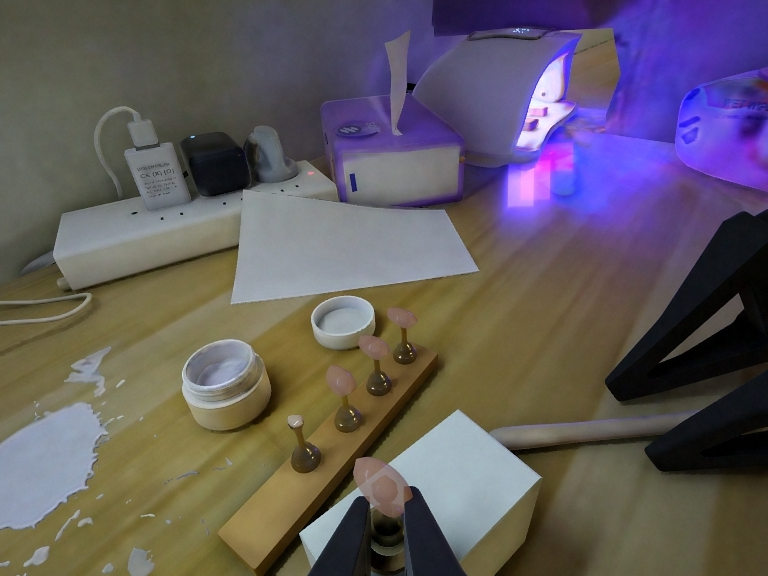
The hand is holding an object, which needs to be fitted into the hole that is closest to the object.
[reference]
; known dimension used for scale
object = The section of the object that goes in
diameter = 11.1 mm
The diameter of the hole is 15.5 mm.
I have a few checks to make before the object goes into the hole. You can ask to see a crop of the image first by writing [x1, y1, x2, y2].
[320, 406, 490, 576]
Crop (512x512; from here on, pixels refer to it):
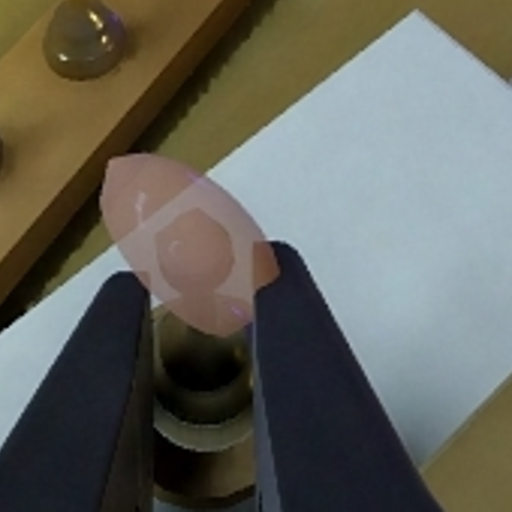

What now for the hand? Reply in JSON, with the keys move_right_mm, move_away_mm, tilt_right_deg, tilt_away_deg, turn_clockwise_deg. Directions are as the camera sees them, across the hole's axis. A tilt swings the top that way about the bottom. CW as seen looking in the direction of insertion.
{"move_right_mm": -0.3, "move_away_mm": 0.3, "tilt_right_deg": 0, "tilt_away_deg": 5, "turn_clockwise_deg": 0}

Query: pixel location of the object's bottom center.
(206, 376)

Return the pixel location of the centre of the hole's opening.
(204, 394)

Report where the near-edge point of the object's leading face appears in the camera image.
(214, 453)

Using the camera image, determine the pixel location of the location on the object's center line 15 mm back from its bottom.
(199, 298)

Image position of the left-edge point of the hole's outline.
(111, 407)

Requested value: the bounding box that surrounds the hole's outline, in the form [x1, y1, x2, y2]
[112, 303, 296, 497]

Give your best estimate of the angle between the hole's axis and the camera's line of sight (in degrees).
25

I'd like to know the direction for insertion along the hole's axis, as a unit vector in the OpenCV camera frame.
[0.06, 0.81, 0.58]

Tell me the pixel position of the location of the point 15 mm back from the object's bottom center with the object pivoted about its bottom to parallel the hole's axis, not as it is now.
(196, 279)

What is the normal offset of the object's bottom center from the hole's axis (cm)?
0.0
